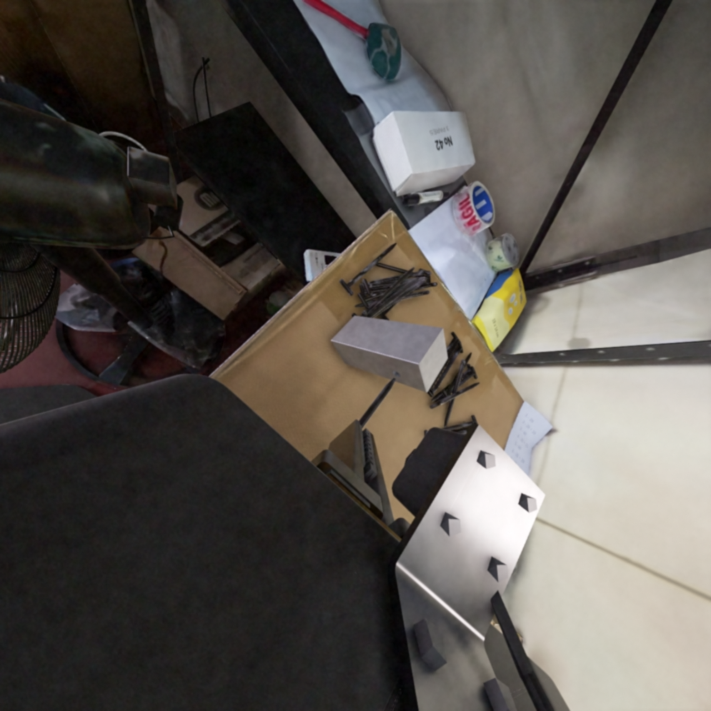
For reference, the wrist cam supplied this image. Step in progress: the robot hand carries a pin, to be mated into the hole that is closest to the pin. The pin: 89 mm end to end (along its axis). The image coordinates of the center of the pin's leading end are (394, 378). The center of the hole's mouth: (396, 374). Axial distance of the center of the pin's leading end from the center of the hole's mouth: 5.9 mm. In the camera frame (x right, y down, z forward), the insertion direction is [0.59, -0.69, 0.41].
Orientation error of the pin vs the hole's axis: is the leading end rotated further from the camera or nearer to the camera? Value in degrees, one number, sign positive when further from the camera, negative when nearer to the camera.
1
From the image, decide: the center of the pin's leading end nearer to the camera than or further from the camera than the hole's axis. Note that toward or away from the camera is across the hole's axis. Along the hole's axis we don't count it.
Nearer
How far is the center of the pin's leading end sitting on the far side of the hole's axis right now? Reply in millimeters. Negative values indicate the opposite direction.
-4.2
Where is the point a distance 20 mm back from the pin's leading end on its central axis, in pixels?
(379, 398)
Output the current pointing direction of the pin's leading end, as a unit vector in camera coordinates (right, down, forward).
[0.61, -0.67, 0.43]
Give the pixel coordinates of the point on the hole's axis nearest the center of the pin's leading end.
(392, 379)
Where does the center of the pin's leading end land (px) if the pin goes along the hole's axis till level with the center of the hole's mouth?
(398, 372)
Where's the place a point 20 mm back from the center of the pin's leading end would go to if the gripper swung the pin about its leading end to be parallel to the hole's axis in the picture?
(380, 399)
